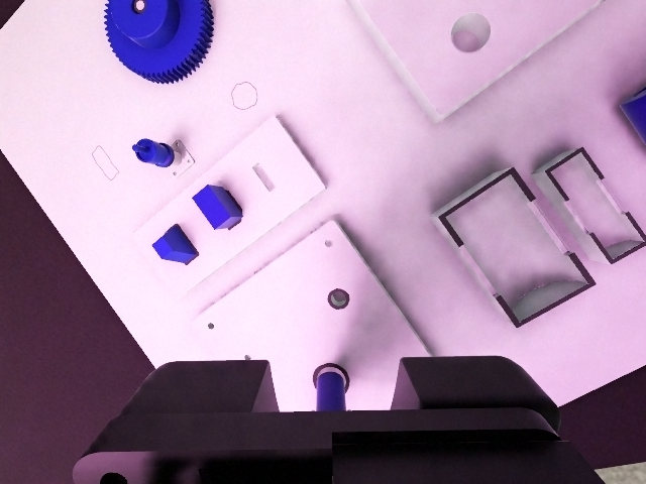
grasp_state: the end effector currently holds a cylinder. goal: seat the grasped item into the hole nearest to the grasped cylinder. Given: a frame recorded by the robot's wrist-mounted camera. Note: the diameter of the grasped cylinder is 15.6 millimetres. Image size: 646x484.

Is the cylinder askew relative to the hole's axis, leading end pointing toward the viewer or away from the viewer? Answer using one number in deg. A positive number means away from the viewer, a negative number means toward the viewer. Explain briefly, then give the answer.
If it were straight, the cylinder would be seen about 33° from end-on
It's seen about 45° from end-on
Its rear end leans 45 - 33 = 12° away from the viewer, so its leading end points toward the viewer
So: -12

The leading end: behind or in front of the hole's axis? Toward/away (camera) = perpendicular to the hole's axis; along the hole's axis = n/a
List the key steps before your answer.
Leading end at [330, 381], hole at [331, 380]
Gap along the axis ≈ 4.1 mm
Pushed straight in, it lands at [331, 377]
Its miss has a component of 2.9 px toward the viewer
Scale that way ≈ 1.58 px/mm
Offset = 2.9 / 1.58 = 1.8 mm
So: In front

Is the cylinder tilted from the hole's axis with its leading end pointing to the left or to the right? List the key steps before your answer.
Leading end at [330, 381]
10 mm back along its center line: [330, 396]
If it were straight, that would be at [327, 392]
The difference has a component of 3.5 px to the right
At about 1.87 px/mm, that's 3.5 / 1.87 = 1.9 mm
Its rear end leans asin(1.9 / 10) = 11° that way, so its leading end points to the left
So: Left

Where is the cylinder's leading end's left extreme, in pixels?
[316, 380]

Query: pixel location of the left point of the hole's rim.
[317, 376]

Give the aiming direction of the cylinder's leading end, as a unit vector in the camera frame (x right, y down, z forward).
[0.00, -0.32, 0.95]

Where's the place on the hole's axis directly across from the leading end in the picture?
[330, 384]
